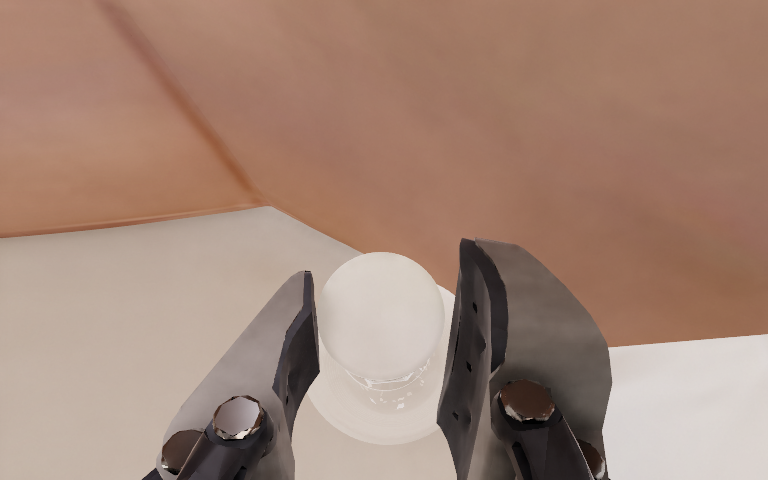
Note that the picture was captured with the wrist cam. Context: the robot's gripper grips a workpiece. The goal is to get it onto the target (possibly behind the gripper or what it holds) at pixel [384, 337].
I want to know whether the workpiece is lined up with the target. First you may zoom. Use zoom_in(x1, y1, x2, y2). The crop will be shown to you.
zoom_in(280, 210, 490, 420)
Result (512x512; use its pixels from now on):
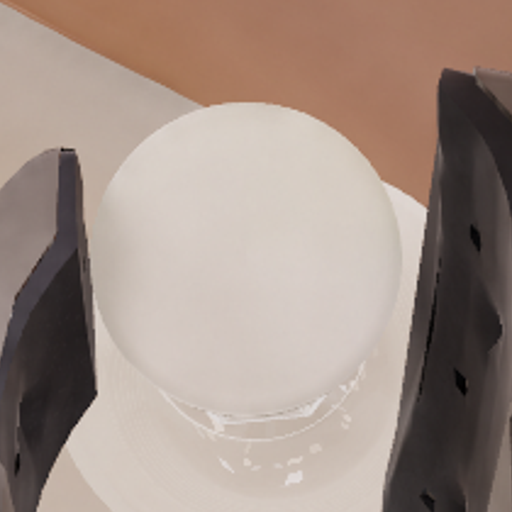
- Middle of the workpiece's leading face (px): (247, 269)
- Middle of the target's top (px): (254, 310)
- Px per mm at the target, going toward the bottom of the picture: 9.0
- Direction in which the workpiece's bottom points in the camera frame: [0.01, 0.24, 0.97]
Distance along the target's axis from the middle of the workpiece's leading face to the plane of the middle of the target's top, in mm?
Unclear when looking along the axis: probably 0 to 11 mm. A look from the side would help.
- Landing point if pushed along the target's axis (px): (247, 270)
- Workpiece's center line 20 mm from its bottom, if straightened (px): (245, 246)
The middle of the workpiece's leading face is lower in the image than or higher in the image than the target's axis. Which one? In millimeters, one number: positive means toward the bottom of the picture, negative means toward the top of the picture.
-4.4
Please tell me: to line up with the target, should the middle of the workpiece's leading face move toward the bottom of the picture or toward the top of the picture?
Down
